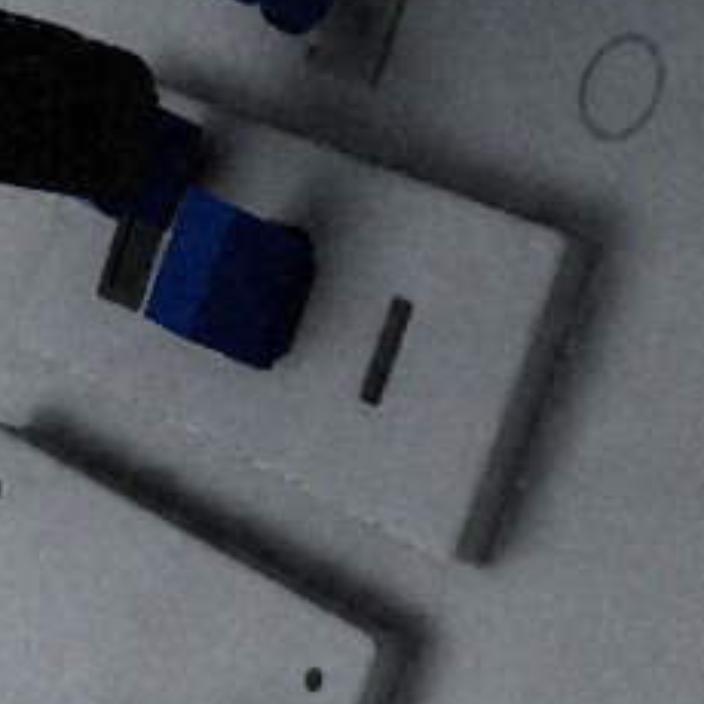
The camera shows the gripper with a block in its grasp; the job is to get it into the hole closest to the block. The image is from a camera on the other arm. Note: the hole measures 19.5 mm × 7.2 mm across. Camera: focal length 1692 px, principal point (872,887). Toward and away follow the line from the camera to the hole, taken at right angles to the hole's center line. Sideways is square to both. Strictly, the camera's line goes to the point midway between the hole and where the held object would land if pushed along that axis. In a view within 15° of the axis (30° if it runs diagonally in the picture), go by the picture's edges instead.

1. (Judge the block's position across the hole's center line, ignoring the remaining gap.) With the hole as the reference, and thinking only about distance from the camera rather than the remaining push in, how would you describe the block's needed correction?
Further from the camera
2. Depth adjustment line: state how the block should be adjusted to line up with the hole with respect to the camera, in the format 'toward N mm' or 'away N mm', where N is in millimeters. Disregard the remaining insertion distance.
away 7.9 mm
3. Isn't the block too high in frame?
Yes
